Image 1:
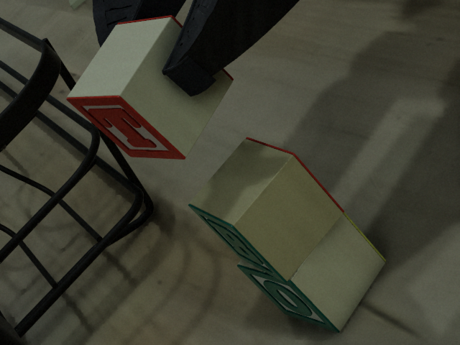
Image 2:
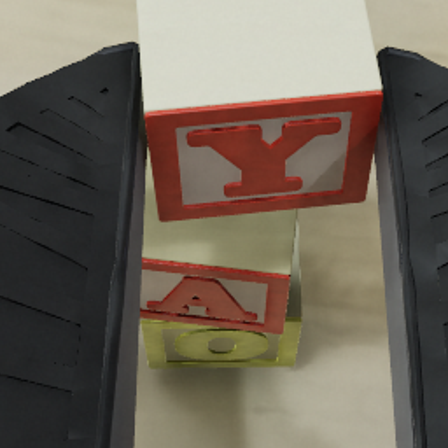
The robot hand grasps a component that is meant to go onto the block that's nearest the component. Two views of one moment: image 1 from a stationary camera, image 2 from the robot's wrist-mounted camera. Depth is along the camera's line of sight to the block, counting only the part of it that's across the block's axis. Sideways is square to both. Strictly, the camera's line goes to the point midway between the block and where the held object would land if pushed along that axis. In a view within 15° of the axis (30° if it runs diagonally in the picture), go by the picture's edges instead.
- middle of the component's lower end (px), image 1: (181, 119)
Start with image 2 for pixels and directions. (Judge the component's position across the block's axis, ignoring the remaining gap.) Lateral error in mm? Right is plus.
6.0 mm
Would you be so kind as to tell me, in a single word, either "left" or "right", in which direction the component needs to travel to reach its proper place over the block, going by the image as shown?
left
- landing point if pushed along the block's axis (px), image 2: (248, 192)
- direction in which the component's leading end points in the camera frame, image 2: [-0.01, 0.56, 0.83]
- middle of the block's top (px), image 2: (211, 182)
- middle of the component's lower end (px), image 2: (251, 120)
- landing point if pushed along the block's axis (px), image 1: (231, 173)
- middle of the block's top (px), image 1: (239, 179)
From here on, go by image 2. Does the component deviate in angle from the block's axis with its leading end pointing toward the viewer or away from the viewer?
toward
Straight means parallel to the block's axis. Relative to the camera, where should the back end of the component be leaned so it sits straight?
Toward the camera
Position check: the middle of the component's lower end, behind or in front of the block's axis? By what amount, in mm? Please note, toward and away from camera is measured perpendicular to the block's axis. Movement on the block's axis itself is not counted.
in front, 1.7 mm
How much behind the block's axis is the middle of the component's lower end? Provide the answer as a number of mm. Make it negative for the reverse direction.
-1.7
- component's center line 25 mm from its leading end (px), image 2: (251, 22)
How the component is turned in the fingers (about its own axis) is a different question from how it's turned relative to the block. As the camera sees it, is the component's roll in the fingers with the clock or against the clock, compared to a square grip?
against the clock
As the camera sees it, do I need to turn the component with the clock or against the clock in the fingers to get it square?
with
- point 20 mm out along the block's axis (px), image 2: (210, 128)
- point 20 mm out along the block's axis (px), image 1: (200, 137)
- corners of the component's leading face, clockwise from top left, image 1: (177, 82), (234, 79), (185, 159), (130, 157)
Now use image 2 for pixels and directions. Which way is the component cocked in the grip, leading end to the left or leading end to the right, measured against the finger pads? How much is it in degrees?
0°
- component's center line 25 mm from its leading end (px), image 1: (126, 66)
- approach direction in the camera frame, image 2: [-0.03, 0.51, 0.86]
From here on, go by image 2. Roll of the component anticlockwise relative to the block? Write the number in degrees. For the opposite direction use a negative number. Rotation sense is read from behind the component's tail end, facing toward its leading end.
13
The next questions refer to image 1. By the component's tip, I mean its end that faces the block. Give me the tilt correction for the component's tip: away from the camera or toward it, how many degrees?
Toward the camera, 2°
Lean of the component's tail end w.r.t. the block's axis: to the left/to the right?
left
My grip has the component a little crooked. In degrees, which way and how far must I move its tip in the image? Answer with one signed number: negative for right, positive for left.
3°
